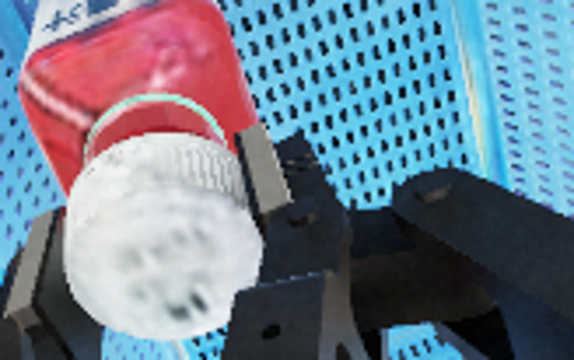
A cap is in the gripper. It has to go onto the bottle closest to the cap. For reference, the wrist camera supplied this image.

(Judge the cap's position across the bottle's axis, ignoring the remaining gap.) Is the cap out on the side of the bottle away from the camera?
No

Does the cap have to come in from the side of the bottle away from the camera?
No

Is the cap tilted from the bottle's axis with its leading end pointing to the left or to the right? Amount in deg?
right, 3 deg

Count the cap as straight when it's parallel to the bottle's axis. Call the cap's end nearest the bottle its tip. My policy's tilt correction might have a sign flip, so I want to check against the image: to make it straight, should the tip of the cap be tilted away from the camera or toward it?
The tip should be tilted away from the camera.

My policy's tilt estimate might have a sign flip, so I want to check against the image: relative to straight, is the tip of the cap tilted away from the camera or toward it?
The tip is tilted toward the camera.
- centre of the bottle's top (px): (162, 197)
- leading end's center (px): (165, 217)
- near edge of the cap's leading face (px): (150, 134)
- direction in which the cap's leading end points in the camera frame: [-0.09, -0.61, 0.79]
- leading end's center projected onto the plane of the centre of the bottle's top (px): (160, 188)
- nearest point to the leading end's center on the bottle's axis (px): (167, 225)
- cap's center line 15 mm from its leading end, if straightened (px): (172, 254)
